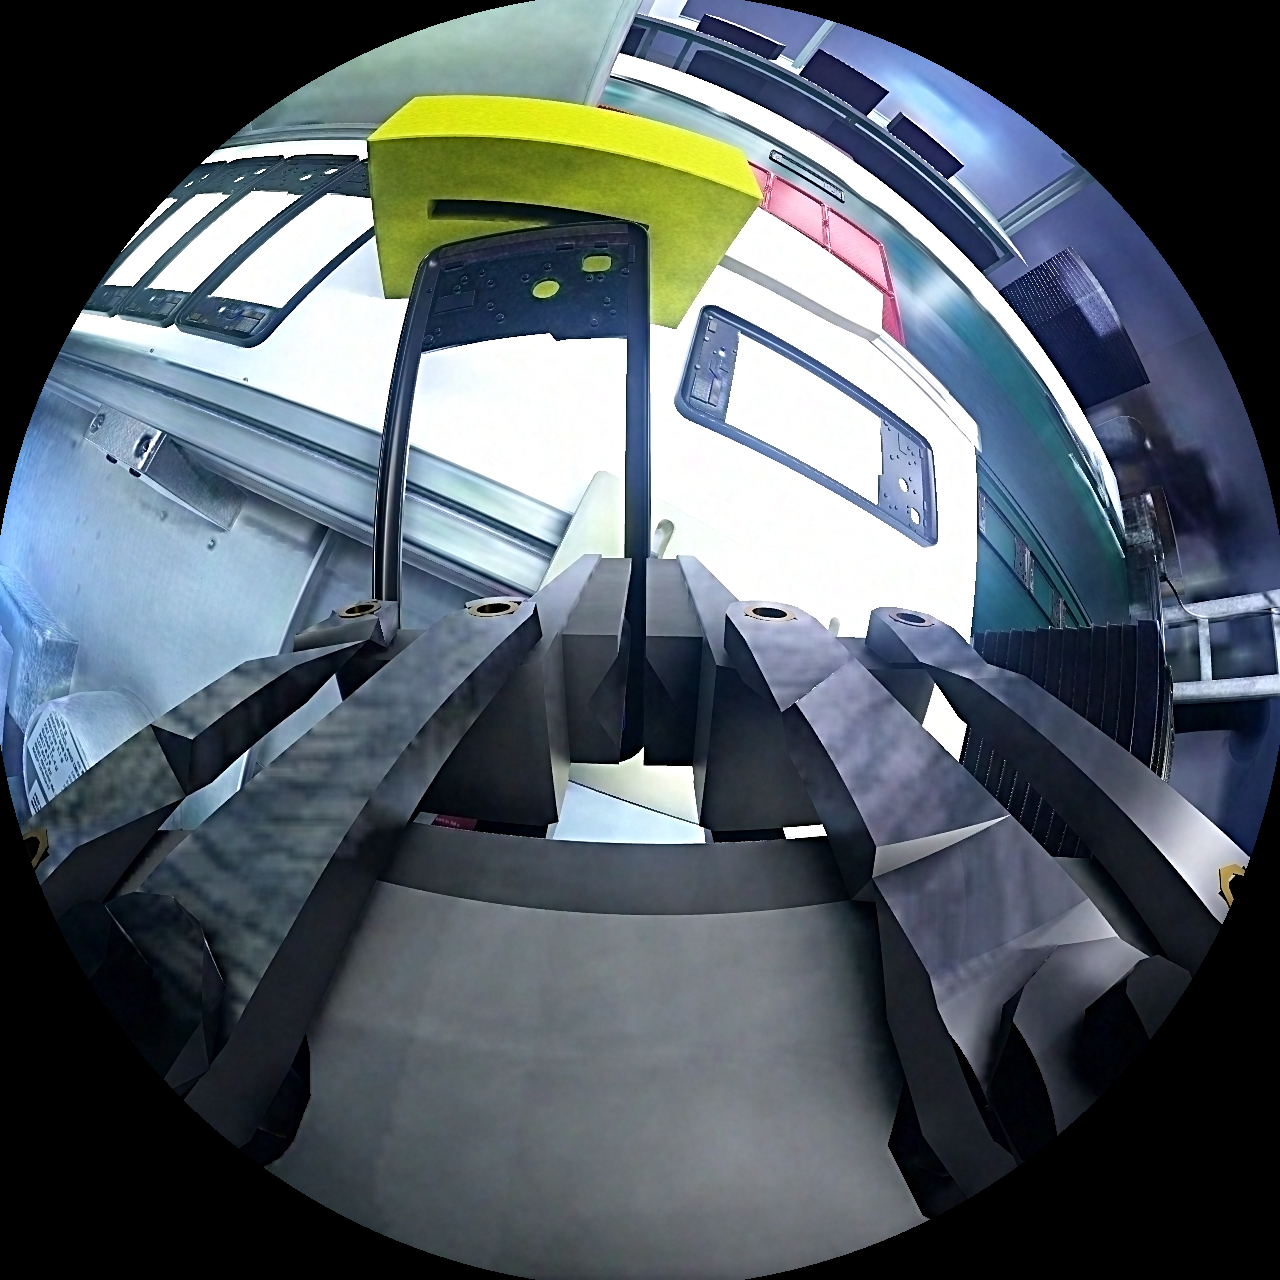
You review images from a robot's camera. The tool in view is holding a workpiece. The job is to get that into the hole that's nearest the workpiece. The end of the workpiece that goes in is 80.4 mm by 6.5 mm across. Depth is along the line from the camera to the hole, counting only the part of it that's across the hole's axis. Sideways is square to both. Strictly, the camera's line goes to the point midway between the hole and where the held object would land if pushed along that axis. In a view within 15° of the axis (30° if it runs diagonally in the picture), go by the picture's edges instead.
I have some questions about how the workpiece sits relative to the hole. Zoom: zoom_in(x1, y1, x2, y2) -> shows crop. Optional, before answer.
zoom_in(180, 180, 800, 800)
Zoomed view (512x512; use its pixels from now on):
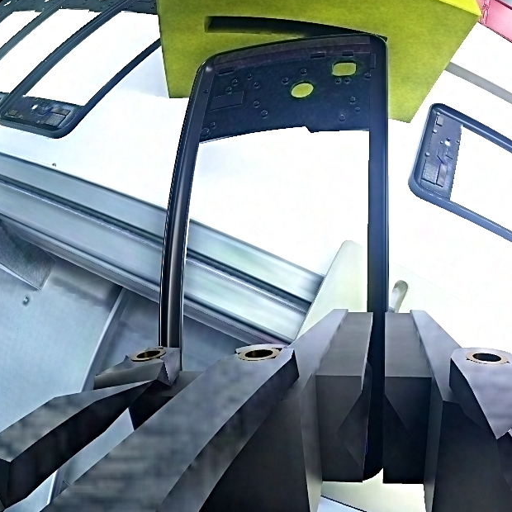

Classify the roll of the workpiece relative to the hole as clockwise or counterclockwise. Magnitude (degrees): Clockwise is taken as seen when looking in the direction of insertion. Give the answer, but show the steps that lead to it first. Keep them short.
Across its leading end, its midline runs from [213, 58] to [375, 37]
Matched to the hole, that would run from [207, 41] to [371, 54]
So it's rolled about 19° counterclockwise
Answer: 19° counterclockwise

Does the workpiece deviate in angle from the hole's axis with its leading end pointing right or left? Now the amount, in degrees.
3° left

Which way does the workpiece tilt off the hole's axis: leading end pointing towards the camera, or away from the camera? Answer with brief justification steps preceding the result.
If it were straight, the workpiece would be seen about 33° from end-on
It's seen about 43° from end-on
Its back end leans 43 - 33 = 10° away from the camera, so its leading end points towards the camera
Answer: towards

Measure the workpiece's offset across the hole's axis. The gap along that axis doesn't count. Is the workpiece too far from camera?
No
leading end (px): [290, 43]
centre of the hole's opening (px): [295, 29]
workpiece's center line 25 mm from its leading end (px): [283, 83]
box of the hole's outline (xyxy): [204, 16, 388, 52]
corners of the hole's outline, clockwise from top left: [204, 16], [388, 37], [381, 52], [204, 32]
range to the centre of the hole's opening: 19.3 cm
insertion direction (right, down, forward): [-0.01, -1.00, 0.09]
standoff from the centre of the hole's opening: 16.7 mm
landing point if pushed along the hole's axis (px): [295, 26]
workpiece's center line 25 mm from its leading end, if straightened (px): [281, 75]
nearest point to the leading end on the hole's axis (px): [290, 46]
